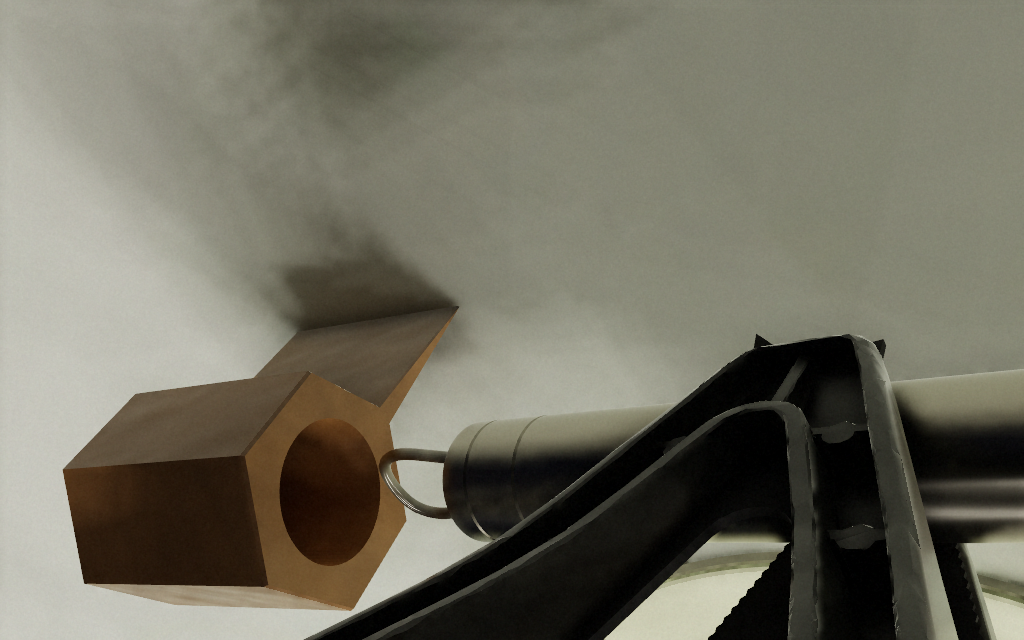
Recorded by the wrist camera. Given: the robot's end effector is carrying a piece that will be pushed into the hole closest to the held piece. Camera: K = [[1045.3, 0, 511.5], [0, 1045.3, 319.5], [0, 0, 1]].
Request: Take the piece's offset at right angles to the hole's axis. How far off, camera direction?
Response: 6.0 mm too far from the camera.
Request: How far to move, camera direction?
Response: 6.0 mm toward the camera.
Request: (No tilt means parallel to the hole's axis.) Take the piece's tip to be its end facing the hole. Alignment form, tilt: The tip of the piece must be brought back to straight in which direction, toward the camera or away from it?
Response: The tip must be brought back 7° toward the camera.
